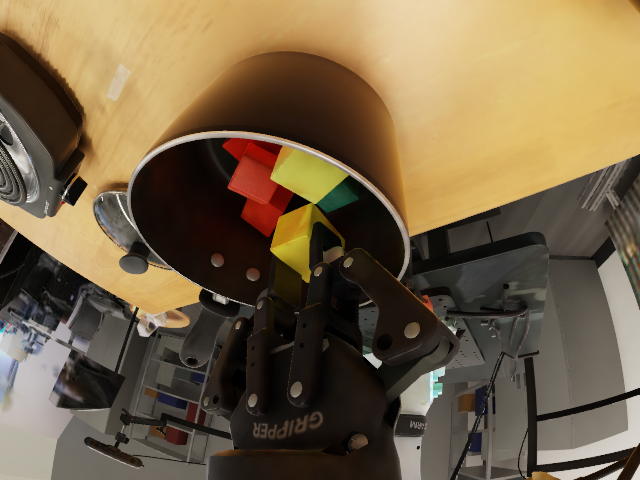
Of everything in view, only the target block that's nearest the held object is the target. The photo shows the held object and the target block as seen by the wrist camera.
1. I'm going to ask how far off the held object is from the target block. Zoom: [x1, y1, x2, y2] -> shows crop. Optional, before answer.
[270, 150, 420, 300]
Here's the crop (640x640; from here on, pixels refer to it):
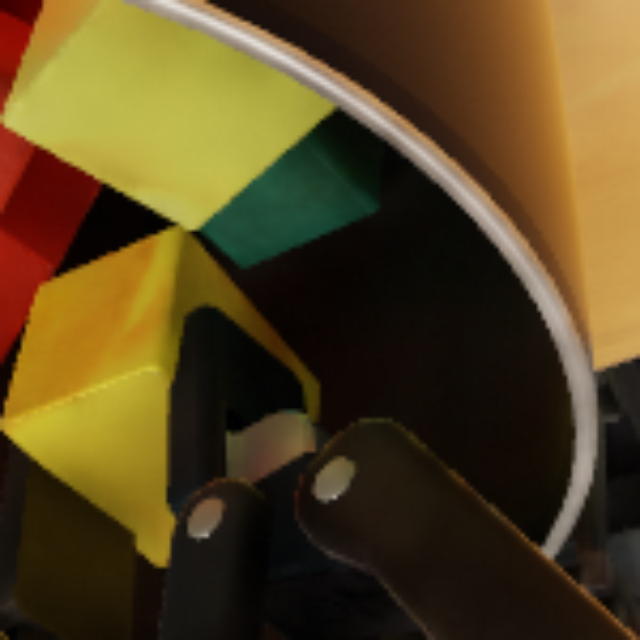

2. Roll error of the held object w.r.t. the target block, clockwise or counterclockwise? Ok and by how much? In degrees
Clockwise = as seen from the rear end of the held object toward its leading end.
clockwise, 5°

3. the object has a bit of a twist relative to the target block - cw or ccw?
cw

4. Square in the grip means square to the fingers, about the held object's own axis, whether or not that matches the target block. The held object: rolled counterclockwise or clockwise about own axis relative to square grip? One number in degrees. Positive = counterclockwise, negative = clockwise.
-7

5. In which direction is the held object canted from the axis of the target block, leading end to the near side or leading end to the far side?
far side

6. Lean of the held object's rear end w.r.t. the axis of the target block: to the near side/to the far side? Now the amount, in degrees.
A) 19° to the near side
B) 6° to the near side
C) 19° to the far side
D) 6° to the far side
B

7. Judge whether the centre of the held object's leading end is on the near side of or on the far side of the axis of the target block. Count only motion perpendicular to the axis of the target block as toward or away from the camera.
far side

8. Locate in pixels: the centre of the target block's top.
(255, 190)

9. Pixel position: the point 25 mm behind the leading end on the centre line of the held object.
(162, 459)

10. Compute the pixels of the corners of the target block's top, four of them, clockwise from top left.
(127, 169), (271, 94), (382, 213), (241, 273)

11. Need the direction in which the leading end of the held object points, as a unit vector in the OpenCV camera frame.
[0.10, -0.74, 0.66]

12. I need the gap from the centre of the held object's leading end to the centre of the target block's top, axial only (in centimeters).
3.20 cm

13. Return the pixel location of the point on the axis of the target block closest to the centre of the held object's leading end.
(233, 335)

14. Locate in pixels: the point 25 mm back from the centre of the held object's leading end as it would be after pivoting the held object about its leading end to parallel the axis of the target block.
(157, 468)

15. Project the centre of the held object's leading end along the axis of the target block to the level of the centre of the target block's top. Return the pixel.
(208, 191)

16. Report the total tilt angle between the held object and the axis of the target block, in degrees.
6°
